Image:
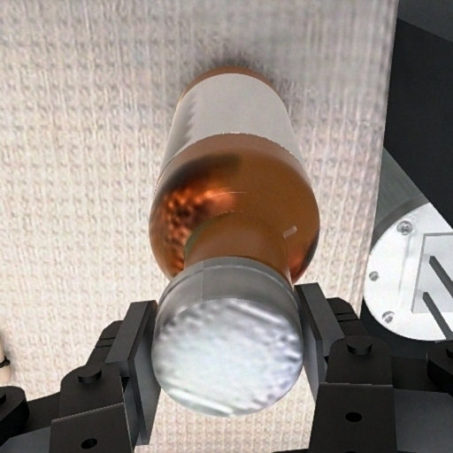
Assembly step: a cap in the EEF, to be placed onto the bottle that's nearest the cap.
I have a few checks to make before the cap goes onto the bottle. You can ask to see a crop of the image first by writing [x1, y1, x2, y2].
[150, 230, 360, 440]
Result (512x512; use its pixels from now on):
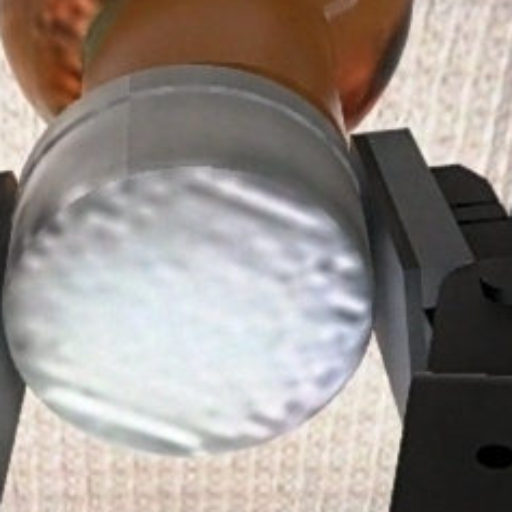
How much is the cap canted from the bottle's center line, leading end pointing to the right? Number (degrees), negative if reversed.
0
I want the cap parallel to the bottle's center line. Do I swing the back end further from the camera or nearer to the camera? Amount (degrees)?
3° further
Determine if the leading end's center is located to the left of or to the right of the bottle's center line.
Left
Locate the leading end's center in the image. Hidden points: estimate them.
(188, 215)
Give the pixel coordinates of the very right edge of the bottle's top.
(352, 170)
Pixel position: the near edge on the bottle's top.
(204, 61)
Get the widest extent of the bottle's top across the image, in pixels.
281
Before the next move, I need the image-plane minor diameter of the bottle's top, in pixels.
226
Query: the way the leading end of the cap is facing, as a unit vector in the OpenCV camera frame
[-0.03, -0.43, 0.90]
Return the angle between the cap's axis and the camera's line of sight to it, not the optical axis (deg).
35
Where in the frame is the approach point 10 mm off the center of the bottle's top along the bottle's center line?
(216, 233)
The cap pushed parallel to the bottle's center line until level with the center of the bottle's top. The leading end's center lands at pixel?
(187, 183)
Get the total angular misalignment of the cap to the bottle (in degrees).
3
